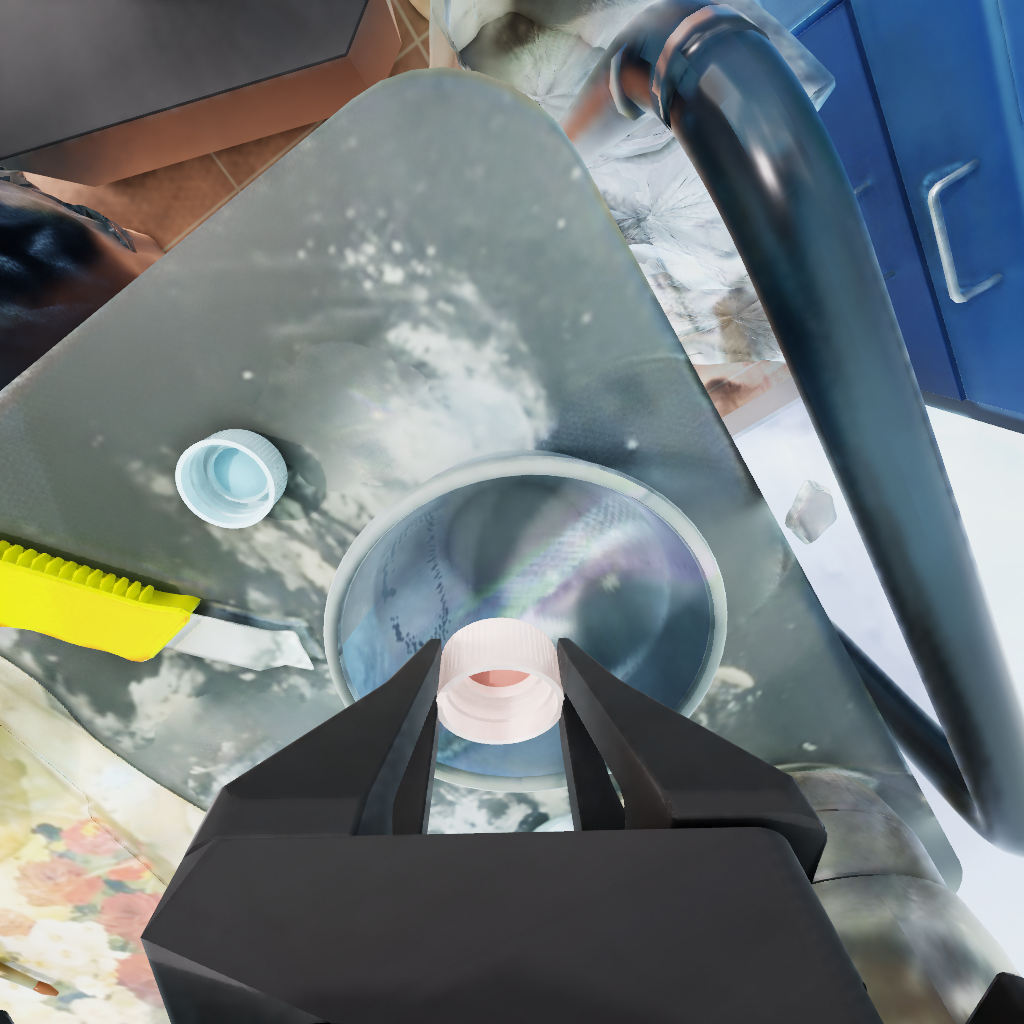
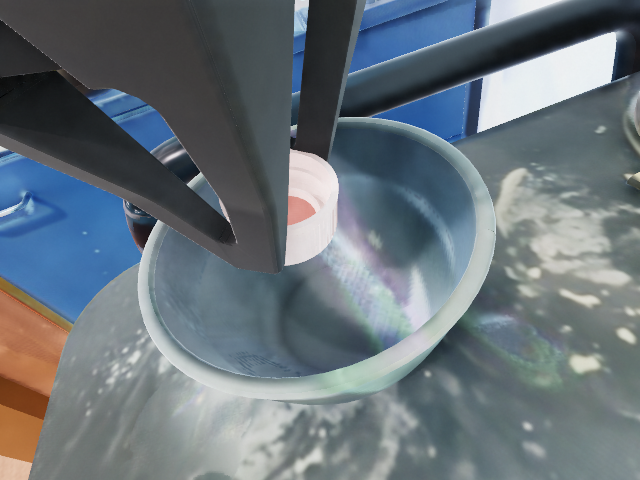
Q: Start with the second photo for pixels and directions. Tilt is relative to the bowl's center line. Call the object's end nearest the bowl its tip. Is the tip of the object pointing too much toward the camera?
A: No

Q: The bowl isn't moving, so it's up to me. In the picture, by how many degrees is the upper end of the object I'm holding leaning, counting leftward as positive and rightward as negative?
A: -9°

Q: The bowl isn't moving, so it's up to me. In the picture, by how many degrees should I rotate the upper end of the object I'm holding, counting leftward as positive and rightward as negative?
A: 9°

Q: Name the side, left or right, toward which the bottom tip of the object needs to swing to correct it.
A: right

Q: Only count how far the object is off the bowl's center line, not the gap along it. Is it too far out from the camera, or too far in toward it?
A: Too far in toward the camera, 5.7 mm.

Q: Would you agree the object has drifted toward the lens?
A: Yes

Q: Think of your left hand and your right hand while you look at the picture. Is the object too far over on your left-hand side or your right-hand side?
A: It's too far over on the left-hand side.

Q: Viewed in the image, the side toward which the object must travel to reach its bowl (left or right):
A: Right
